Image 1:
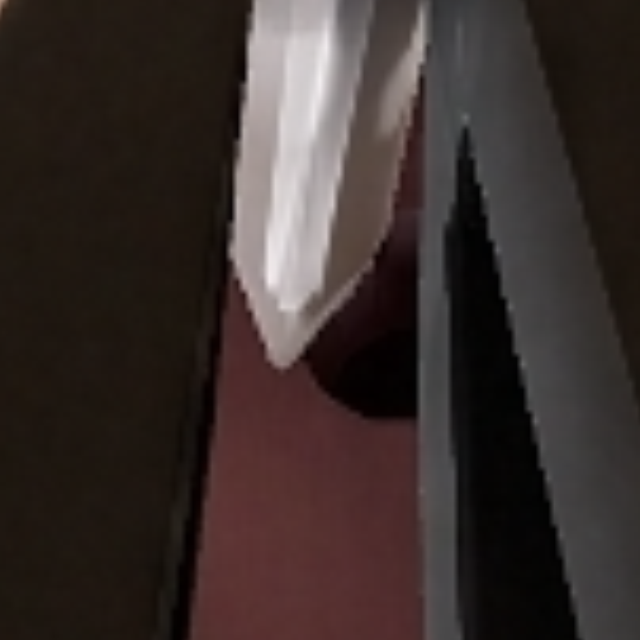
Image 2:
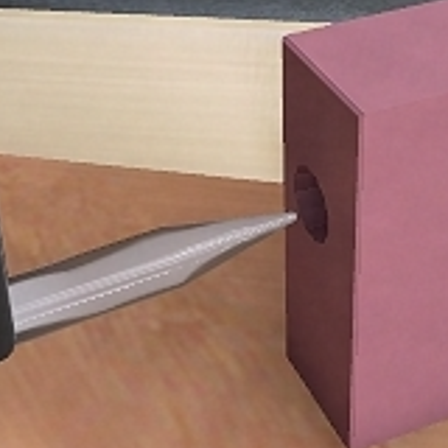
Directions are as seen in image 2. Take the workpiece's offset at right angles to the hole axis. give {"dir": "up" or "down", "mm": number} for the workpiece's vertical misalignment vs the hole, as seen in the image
{"dir": "down", "mm": 0.8}

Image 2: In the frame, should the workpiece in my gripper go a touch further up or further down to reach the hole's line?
up

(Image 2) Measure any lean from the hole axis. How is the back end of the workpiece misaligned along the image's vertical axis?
Tilted down

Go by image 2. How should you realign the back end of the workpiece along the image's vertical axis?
Tilt it up

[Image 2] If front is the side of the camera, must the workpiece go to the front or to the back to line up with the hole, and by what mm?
To the back, 6.3 mm.

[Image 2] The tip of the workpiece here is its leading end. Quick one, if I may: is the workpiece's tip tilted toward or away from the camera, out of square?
Toward
